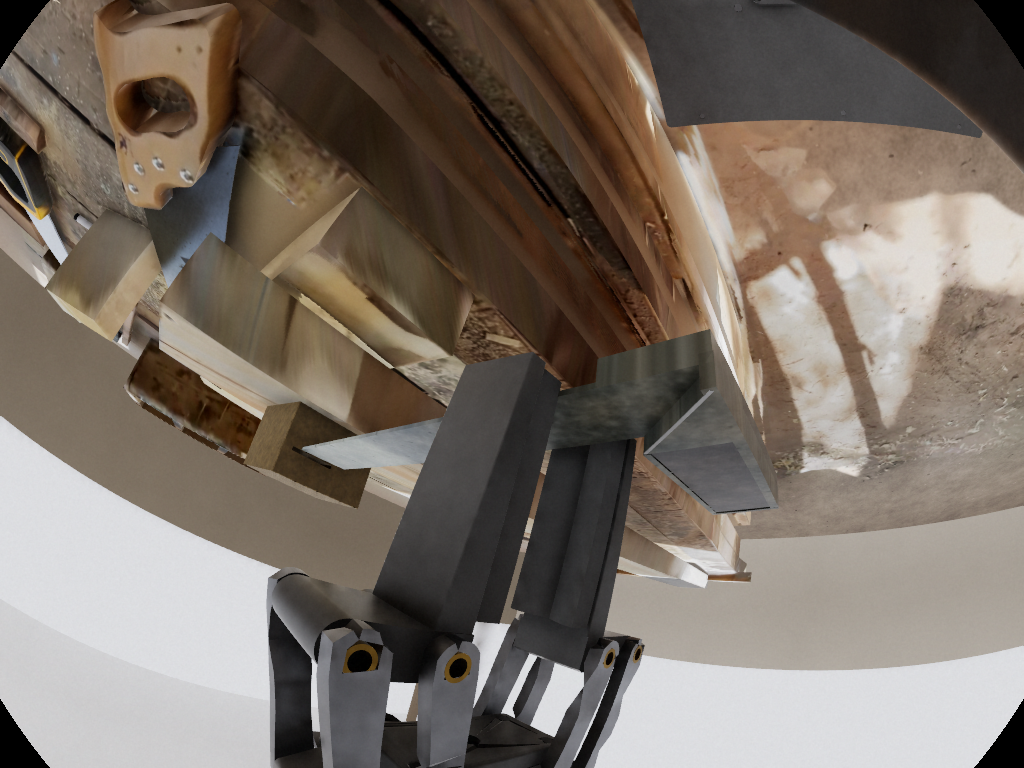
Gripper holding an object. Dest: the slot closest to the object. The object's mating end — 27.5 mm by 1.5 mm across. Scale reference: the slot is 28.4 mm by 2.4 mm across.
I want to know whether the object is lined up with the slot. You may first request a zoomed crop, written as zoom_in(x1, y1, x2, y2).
zoom_in(280, 350, 480, 550)
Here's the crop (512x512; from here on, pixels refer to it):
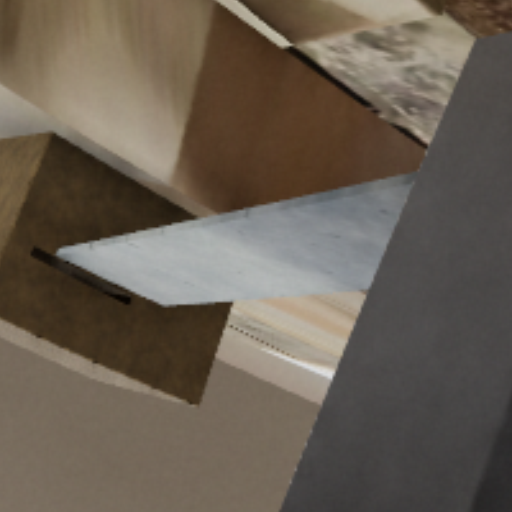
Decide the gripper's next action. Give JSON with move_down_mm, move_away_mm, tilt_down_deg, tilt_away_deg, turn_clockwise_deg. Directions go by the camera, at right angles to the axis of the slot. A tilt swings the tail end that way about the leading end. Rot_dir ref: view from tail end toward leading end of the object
{"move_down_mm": 0.4, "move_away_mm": 1.9, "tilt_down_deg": 5, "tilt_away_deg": 6, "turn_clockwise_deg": 0}
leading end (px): (111, 278)
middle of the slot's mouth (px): (82, 276)
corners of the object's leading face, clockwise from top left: (58, 248), (165, 299), (163, 305), (55, 255)
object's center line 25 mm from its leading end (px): (160, 272)
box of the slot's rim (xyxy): [30, 245, 132, 305]
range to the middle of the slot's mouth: 25.2 cm
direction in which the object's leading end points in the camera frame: [-0.75, 0.20, 0.64]
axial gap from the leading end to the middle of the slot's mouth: 18.0 mm
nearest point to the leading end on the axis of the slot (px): (119, 281)
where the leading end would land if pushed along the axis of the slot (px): (75, 274)
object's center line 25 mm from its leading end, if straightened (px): (171, 284)
